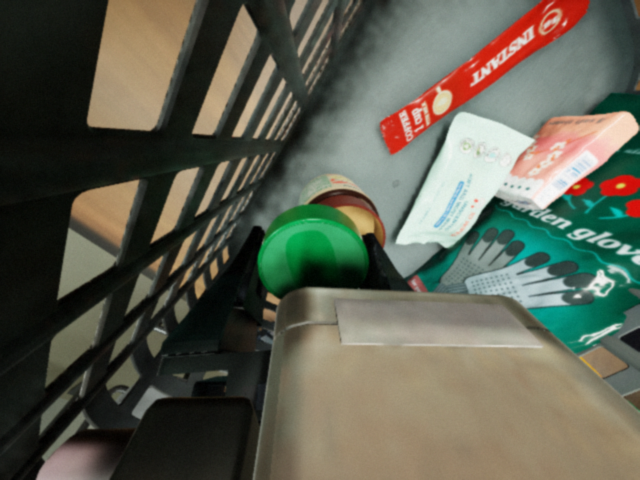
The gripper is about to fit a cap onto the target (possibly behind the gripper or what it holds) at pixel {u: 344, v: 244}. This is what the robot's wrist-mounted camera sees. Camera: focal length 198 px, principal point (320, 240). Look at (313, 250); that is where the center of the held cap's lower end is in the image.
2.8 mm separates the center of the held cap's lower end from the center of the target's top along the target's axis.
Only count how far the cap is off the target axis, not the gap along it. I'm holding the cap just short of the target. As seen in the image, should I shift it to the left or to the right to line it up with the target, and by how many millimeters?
To the right, 21.8 mm
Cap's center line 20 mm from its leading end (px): (313, 269)
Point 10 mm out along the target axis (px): (346, 251)
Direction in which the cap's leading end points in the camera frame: [-0.05, -0.50, 0.86]
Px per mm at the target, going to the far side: 1.2
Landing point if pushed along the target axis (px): (313, 248)
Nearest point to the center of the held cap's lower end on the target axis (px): (344, 246)
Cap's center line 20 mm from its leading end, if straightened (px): (314, 268)
